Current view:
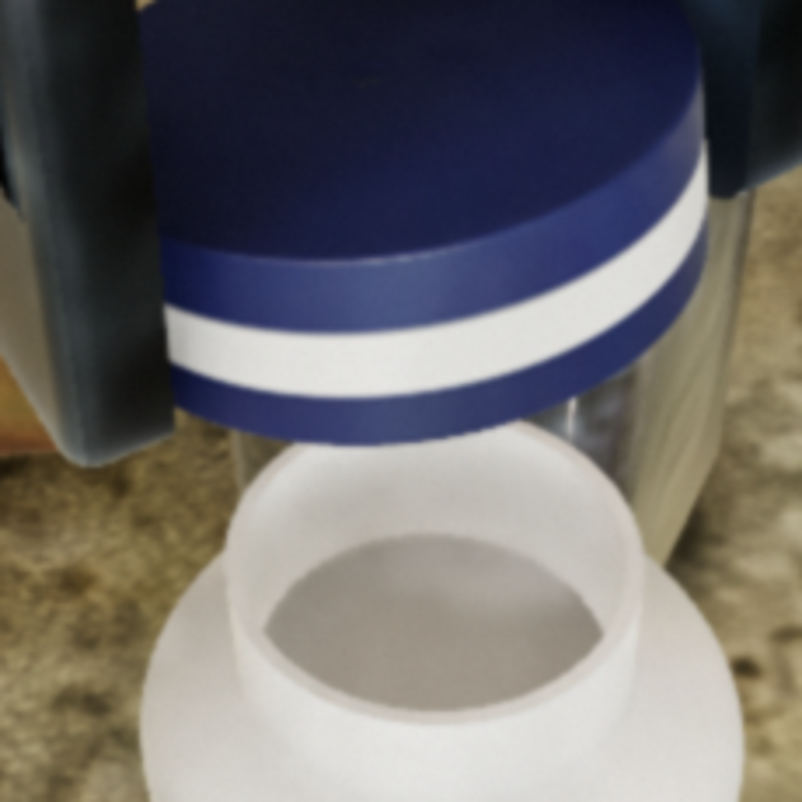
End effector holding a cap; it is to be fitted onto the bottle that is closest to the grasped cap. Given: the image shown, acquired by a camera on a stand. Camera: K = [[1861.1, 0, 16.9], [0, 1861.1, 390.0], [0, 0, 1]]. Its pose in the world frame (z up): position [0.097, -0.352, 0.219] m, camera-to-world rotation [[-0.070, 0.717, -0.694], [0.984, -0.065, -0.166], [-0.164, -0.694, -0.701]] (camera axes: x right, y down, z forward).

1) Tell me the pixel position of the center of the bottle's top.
x=429, y=553
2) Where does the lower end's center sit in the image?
x=385, y=246
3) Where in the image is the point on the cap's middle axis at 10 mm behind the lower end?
x=372, y=118
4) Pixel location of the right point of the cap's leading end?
x=706, y=219
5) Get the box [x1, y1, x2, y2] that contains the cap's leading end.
[86, 84, 709, 452]
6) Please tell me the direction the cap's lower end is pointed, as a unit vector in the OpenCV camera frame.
[0.21, 0.76, 0.62]
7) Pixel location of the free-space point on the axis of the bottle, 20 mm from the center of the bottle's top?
x=426, y=372
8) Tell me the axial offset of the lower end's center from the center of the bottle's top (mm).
31
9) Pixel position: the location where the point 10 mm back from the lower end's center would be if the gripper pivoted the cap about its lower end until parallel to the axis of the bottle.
x=381, y=126
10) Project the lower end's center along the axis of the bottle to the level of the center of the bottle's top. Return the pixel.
x=395, y=544
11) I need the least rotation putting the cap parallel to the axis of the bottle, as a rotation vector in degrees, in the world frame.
[-3, 6, 0]
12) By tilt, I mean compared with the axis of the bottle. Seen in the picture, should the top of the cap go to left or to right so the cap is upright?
right
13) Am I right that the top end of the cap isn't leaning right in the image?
Yes
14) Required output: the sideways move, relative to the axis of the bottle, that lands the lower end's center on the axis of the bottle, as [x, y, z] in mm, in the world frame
[1.0, 2.5, 0.0]
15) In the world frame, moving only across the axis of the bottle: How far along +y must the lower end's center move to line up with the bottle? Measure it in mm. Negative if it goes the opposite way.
2
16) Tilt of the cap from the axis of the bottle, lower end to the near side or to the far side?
near side
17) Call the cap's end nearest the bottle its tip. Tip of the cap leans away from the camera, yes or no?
No
